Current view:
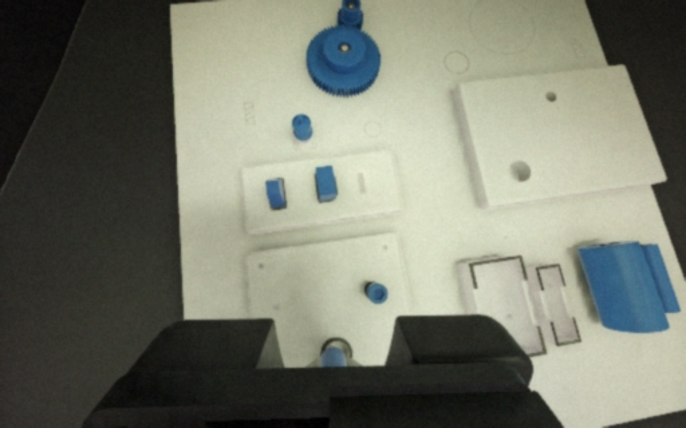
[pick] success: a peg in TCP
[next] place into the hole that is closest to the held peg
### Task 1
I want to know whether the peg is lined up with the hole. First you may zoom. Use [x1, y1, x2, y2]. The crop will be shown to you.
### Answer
[260, 260, 400, 400]
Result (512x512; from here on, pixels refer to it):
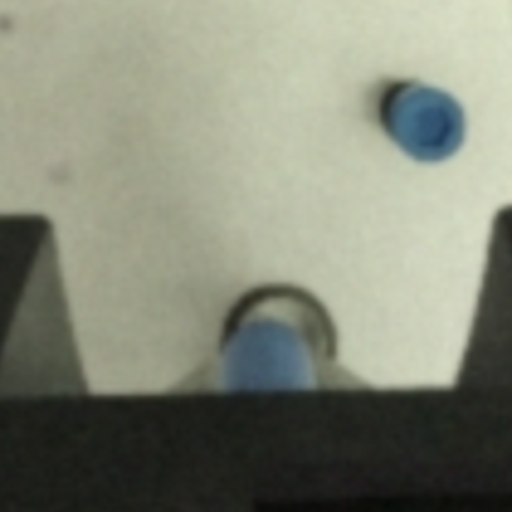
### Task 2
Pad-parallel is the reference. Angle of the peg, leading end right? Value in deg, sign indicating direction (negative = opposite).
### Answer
0.3
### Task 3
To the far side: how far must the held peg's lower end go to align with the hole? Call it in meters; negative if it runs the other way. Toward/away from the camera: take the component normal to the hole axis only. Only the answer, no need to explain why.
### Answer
0.000
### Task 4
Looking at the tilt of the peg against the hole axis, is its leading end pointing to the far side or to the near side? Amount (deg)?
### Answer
far side, 0.1°
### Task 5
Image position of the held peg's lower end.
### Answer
[266, 367]
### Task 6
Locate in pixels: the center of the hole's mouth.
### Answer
[279, 346]
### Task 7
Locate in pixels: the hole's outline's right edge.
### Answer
[325, 342]
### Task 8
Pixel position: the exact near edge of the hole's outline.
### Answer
[276, 297]
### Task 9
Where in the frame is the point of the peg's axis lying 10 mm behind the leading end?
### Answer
[265, 388]
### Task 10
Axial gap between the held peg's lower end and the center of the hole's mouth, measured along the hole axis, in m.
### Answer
Can't tell exactly at this size: about 0.000 to 0.022 m. A closer look would settle it.
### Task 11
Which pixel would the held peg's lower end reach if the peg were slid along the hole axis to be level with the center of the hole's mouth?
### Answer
[265, 345]
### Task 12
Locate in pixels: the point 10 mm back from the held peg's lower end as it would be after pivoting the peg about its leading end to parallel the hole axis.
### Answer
[266, 389]
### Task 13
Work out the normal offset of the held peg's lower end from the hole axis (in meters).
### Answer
0.003 m
